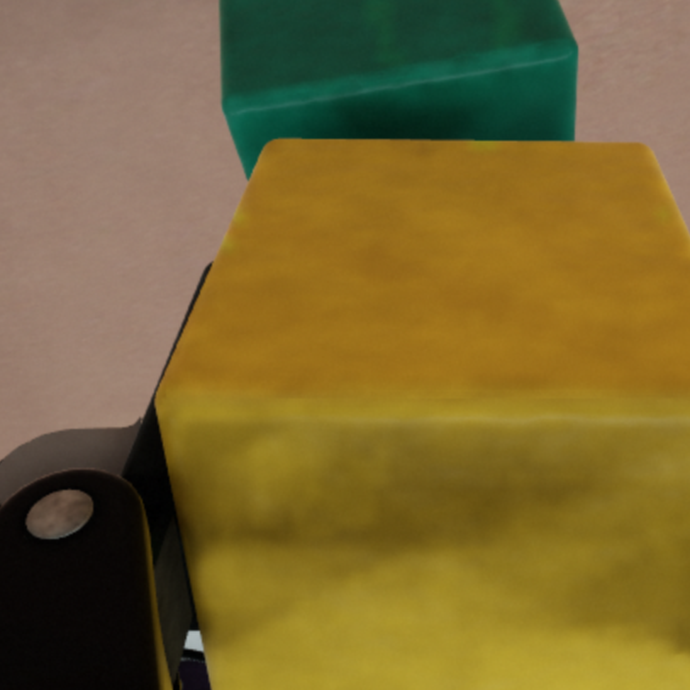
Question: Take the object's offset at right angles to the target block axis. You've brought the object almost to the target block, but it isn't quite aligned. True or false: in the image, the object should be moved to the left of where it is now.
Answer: True
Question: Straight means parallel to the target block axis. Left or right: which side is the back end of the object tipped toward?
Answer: Left
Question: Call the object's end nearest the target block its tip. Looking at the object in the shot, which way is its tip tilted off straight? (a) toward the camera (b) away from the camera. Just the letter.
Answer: b
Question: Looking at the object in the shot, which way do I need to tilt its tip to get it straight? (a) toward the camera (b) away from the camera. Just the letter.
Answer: a
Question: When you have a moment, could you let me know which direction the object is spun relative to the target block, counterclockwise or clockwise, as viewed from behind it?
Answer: Clockwise
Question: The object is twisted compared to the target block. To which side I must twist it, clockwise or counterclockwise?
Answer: Counterclockwise
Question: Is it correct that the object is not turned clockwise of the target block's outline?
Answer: No
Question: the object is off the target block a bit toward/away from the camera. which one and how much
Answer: away, 0.9 mm
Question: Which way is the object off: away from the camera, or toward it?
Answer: away
